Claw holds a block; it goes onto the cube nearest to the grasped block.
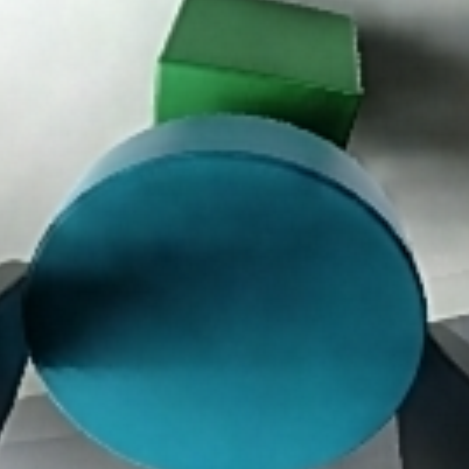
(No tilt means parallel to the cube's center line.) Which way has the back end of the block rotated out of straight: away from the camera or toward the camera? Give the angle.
Toward the camera, 17°
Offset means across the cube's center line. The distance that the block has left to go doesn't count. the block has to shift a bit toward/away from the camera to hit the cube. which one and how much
toward, 14.0 mm
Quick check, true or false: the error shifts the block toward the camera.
False
